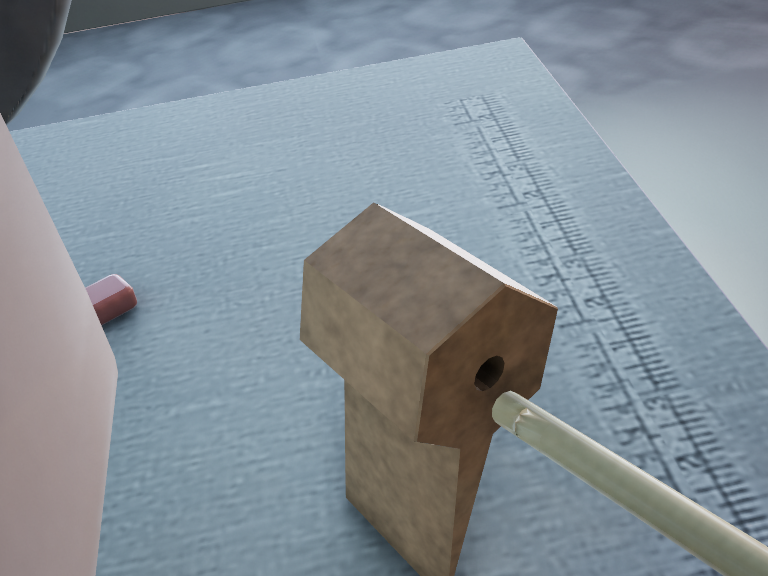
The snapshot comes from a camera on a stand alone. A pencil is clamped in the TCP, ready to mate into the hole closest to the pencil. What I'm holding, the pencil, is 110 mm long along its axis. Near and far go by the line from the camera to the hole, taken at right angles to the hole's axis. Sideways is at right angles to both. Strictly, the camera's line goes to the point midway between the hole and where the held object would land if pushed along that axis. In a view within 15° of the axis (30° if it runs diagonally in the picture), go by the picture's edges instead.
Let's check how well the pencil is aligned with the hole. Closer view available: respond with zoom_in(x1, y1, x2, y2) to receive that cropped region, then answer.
zoom_in(400, 320, 600, 520)
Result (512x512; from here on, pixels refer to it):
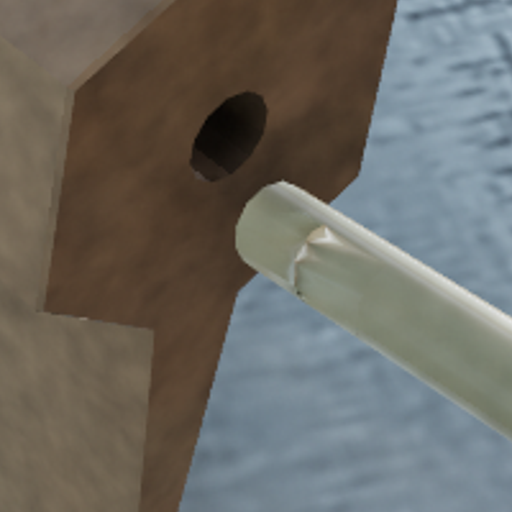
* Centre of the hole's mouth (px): [229, 137]
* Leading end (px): [270, 223]
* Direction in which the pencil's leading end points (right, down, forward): [-0.54, -0.31, 0.79]
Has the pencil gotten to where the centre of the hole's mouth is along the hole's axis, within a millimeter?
No
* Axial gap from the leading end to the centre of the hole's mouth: 0.9 cm
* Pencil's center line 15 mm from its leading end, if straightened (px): [405, 326]
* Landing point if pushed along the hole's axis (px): [200, 170]
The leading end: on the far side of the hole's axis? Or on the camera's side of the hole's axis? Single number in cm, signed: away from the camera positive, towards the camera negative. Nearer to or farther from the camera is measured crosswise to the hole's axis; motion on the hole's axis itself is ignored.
0.0
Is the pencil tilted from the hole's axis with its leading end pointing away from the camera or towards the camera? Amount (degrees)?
10 degrees away
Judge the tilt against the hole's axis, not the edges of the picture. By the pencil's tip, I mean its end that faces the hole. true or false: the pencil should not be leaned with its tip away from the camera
true
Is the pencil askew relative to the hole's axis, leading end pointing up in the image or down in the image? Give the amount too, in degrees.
4 degrees down
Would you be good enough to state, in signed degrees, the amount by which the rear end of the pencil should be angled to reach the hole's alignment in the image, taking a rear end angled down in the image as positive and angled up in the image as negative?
+4°
